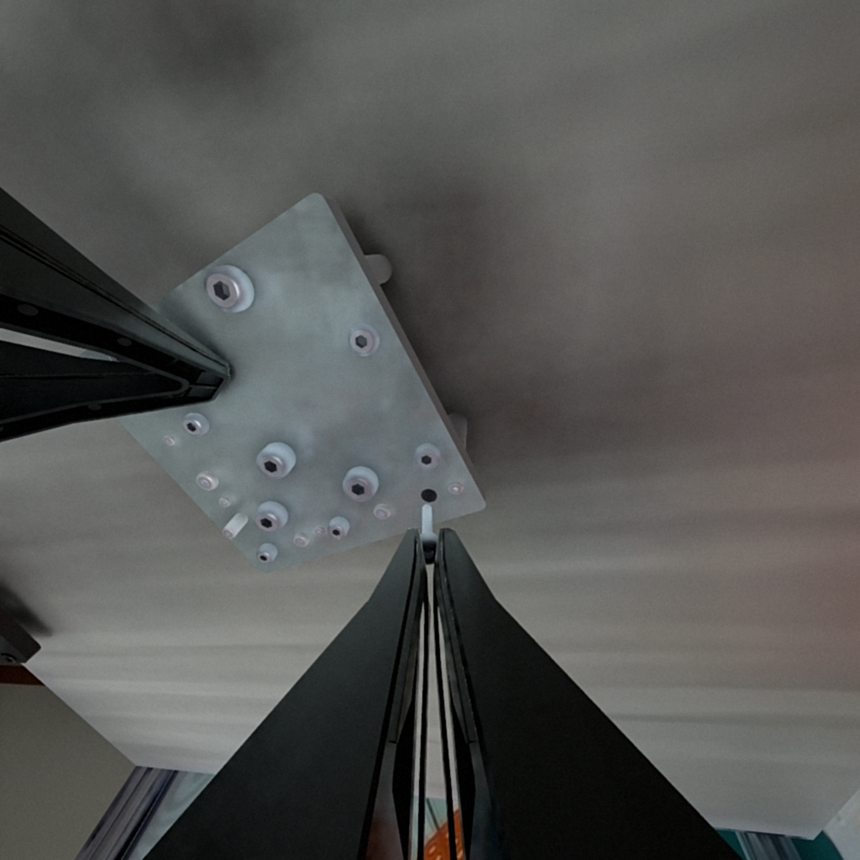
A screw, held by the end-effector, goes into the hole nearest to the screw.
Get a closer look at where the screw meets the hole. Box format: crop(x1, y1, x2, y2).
crop(360, 450, 500, 590)
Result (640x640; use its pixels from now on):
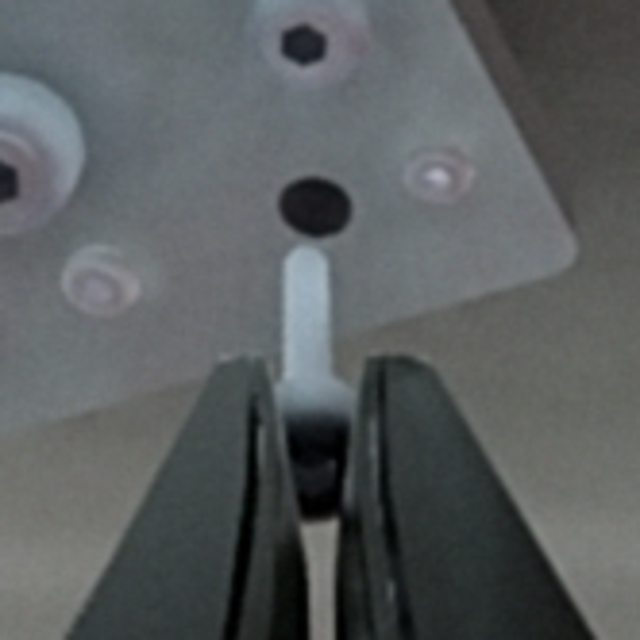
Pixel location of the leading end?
(305, 262)
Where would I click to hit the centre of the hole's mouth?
(315, 207)
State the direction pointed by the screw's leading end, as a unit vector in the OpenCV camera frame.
[-0.02, -0.25, 0.97]
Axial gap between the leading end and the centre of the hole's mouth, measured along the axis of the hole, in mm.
10.1 mm
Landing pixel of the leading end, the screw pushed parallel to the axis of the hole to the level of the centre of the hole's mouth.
(321, 181)
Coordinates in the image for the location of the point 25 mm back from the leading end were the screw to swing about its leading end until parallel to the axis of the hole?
(254, 523)
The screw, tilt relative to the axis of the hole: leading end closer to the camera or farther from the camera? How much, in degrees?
farther, 14°
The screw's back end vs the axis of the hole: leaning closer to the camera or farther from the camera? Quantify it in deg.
closer, 14°
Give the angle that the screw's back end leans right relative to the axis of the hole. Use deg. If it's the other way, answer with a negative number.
6
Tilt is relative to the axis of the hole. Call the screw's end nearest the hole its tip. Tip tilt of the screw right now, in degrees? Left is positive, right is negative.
+6°
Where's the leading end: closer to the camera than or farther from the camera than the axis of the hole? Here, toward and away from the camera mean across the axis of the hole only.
closer
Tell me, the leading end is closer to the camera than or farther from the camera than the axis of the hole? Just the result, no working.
closer
